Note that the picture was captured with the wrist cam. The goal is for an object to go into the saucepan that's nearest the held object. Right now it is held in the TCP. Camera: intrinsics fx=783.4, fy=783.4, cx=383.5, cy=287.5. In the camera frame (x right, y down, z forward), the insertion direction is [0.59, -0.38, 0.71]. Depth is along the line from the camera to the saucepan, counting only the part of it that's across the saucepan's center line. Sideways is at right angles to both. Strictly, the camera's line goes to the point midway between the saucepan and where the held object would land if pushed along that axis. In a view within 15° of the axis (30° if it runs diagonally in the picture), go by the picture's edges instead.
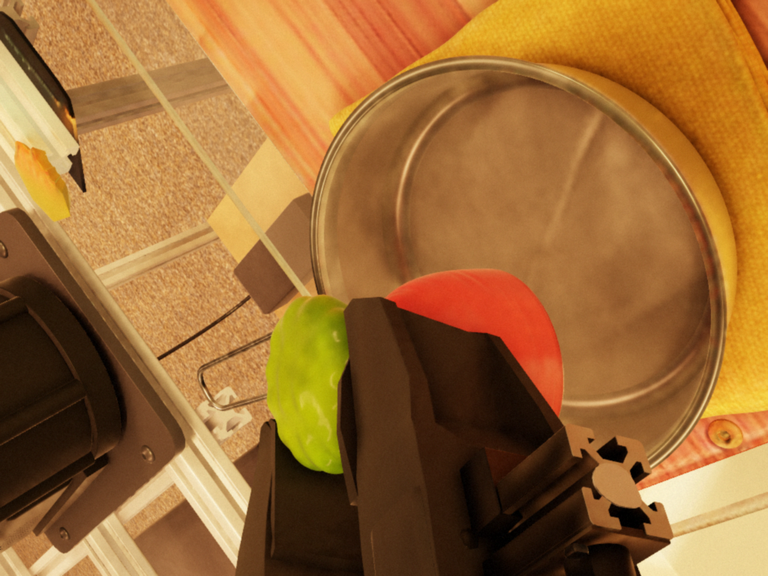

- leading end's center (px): (497, 363)
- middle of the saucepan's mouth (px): (488, 297)
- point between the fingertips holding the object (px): (350, 390)
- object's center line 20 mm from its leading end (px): (414, 374)
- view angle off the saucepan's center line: 39°
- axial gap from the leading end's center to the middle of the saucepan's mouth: 11.0 mm
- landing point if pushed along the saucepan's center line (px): (523, 339)
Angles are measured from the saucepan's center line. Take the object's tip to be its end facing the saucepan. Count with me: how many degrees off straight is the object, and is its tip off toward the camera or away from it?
3 degrees, toward the camera.
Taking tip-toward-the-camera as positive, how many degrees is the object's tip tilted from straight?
3 degrees
